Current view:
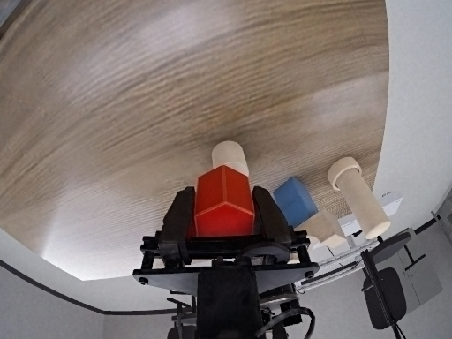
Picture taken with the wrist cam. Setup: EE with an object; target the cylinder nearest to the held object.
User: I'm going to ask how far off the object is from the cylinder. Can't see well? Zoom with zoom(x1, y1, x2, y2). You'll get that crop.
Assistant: zoom(180, 150, 280, 250)
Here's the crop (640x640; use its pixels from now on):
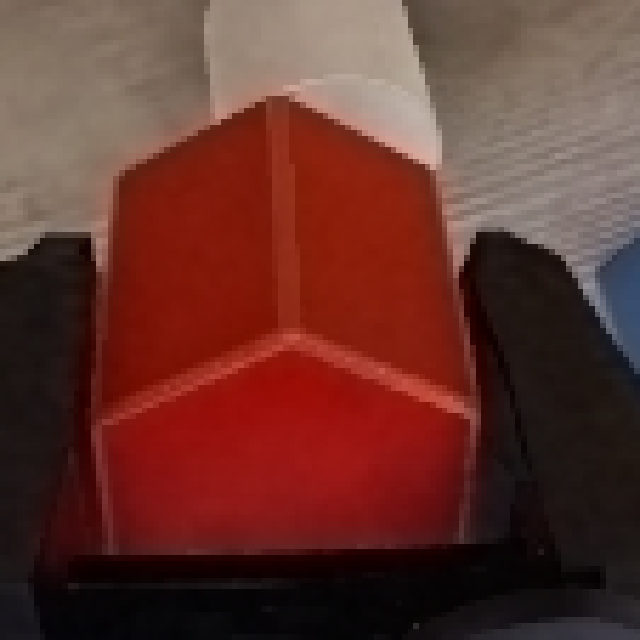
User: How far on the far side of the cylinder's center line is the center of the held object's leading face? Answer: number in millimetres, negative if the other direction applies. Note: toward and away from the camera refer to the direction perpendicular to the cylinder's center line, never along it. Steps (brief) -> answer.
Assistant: Leading end at (276, 240), cylinder at (332, 165)
Gap along the axis ≈ 10.5 mm
Pushed straight on, it lands at (267, 180)
Its miss has a component of 3.7 px away from the camera
Scale that way ≈ 5.59 px/mm
Offset = 3.7 / 5.59 = 0.7 mm
Answer: 0.7
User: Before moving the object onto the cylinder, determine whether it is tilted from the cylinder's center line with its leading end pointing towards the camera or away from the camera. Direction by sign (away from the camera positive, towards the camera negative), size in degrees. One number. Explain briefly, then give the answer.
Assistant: Leading end at (276, 240)
30 mm back along its center line: (284, 422)
If it were straight, that would be at (306, 442)
The difference has a component of 20.6 px towards the camera
At about 5.31 px/mm, that's 20.6 / 5.31 = 3.9 mm
Its back end leans asin(3.9 / 30) = 7° that way, so its leading end points away from the camera
Answer: 7
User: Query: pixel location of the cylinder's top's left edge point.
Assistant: (220, 184)
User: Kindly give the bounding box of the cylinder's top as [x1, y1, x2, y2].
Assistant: [219, 79, 443, 242]
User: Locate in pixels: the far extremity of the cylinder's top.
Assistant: (343, 240)
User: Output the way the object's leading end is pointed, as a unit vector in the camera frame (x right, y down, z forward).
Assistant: [-0.04, -0.58, 0.81]
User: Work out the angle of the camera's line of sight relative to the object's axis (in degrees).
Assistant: 40 degrees
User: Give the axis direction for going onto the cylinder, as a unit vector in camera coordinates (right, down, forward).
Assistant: [-0.12, -0.67, 0.73]
